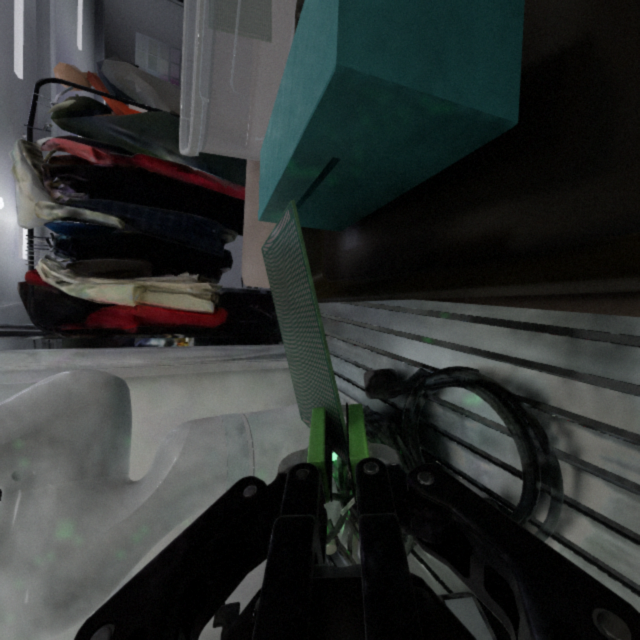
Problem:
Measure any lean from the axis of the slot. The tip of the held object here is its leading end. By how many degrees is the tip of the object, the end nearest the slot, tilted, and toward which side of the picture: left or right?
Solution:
15° to the left
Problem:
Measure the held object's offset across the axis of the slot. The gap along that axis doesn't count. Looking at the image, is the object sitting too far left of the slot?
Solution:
Yes
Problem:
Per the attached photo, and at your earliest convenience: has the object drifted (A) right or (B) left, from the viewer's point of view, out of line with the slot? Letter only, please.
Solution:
B
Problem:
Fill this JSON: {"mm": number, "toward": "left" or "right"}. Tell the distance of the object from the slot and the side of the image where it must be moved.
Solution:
{"mm": 18.3, "toward": "right"}
